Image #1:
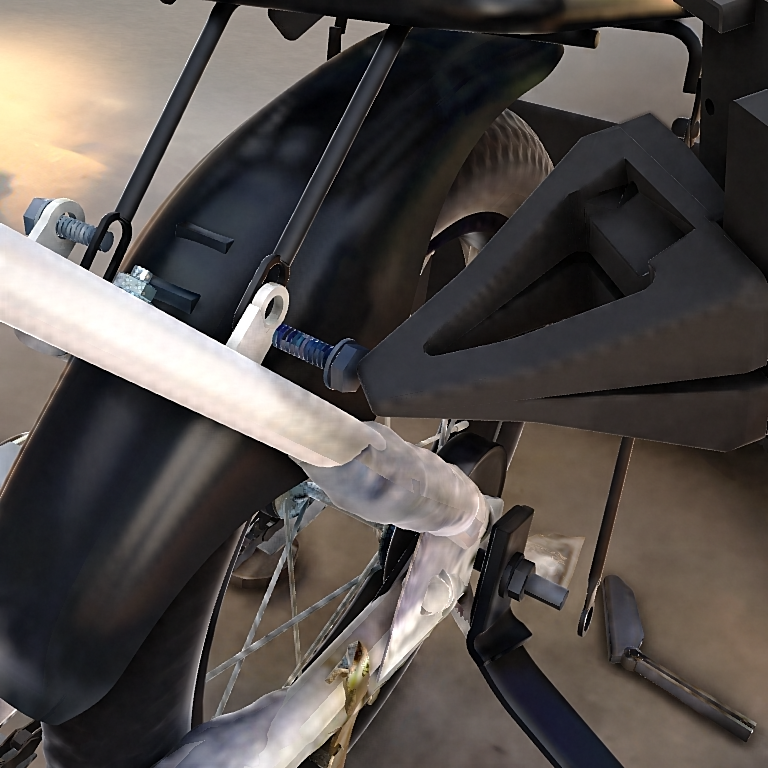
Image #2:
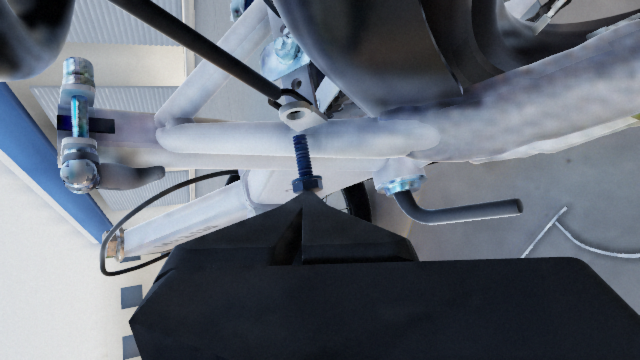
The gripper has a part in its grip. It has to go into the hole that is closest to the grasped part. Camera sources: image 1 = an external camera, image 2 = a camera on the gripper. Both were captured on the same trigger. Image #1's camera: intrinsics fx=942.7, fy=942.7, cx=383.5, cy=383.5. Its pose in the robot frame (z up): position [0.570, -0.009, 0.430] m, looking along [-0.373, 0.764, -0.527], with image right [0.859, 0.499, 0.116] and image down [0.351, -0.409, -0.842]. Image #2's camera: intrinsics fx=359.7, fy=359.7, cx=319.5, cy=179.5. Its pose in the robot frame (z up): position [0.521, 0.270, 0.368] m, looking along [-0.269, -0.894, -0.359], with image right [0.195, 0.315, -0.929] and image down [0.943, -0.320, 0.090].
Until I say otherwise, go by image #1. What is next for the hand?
Swing the part's rear end 3° toward the top of the picture and 3° to the far side, pivoting on its leading end. Move the part 5 mm toward the top of the picture and 4 mm to the far side. Then guide it straight in.
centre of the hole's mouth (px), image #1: (274,310)
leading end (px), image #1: (280,335)
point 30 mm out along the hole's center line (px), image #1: (384,351)
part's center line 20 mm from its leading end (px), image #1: (350,368)
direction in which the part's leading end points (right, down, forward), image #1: [-0.82, -0.38, 0.43]
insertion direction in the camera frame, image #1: [-0.86, -0.34, 0.38]
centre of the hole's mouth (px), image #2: (295,115)
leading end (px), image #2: (299,136)
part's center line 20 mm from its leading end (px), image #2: (307,186)
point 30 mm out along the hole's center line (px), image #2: (309,191)
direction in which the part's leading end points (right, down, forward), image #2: [-0.17, -0.96, 0.20]
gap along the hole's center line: 6 mm
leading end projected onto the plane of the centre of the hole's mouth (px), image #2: (296,122)
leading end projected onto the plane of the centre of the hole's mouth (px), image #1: (258,327)
